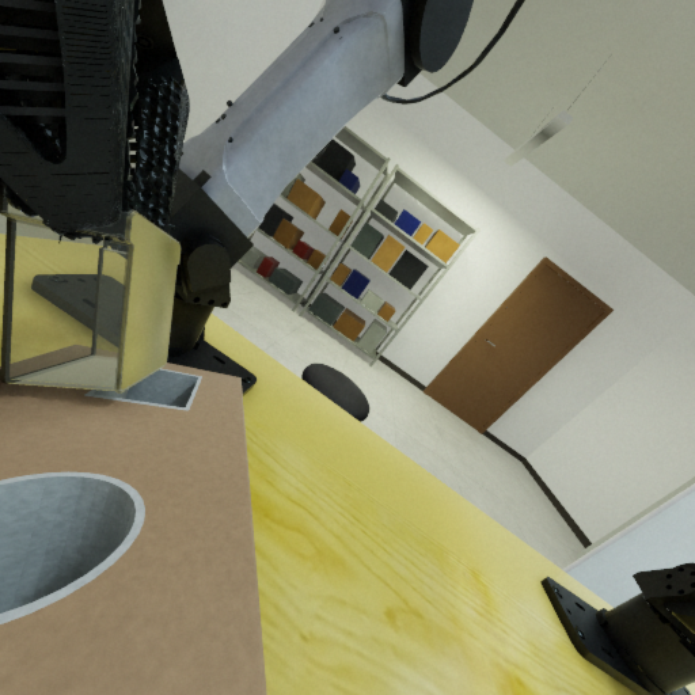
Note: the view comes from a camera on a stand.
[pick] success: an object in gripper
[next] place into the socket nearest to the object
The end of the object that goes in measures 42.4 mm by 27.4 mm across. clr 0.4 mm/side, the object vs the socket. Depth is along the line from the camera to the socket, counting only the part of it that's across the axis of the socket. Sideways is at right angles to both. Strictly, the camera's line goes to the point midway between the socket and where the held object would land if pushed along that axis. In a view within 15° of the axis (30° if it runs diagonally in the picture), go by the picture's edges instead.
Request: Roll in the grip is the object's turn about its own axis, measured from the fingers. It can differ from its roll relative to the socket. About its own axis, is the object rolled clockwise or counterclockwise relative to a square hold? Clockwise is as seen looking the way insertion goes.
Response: Clockwise

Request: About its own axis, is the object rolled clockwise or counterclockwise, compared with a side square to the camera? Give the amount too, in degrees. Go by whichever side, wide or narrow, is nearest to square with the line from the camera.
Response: Clockwise, 24°

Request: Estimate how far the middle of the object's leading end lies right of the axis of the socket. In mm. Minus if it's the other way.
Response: -17

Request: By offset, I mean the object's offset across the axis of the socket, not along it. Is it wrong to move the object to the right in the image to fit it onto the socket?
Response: No

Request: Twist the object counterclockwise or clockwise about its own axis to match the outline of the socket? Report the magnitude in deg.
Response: Counterclockwise, 6°

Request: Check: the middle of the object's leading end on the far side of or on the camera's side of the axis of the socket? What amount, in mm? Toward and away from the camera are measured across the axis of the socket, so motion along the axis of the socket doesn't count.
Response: Camera's side, 10 mm

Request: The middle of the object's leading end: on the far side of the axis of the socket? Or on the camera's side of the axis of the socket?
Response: Camera's side

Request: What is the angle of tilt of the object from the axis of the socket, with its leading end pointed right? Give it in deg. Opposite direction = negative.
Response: 8
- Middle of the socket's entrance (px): [157, 383]
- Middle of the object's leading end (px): [103, 374]
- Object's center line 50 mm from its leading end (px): [115, 235]
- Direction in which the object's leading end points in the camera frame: [-0.18, 0.98, 0.11]
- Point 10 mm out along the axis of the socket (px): [163, 362]
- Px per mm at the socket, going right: 2.8
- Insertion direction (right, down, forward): [-0.31, 0.95, 0.05]
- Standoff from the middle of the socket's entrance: 5 mm
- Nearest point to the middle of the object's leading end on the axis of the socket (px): [160, 373]
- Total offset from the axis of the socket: 20 mm
